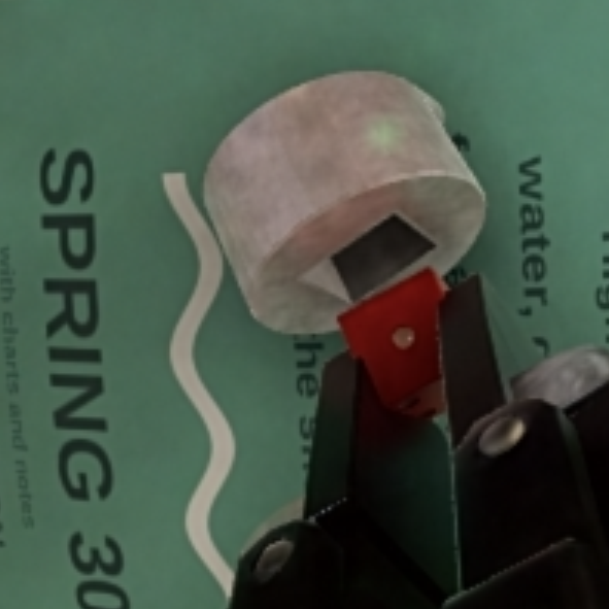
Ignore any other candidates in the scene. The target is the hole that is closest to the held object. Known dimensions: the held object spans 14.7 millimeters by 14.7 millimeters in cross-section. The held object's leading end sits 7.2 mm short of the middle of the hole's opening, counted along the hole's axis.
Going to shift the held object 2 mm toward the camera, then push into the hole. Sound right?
No. Tilt the held object's back end 3 deg right, pivoting on its leading end. Roll it 6 deg counterclockwise, as seen from its back end. Then make that move, and slide it straight in.
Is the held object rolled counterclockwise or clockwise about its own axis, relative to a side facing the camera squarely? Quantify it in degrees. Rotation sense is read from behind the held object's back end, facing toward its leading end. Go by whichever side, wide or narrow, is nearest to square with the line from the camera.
Counterclockwise, 10 deg
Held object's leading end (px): (399, 306)
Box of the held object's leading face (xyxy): [334, 263, 459, 344]
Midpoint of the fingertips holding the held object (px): (442, 369)
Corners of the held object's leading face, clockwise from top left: (334, 315), (429, 263), (459, 297), (372, 344)
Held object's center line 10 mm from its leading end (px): (427, 366)
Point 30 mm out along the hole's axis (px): (472, 442)
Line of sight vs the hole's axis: 63 deg
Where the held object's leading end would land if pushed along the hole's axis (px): (377, 265)
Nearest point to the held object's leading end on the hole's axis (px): (394, 302)
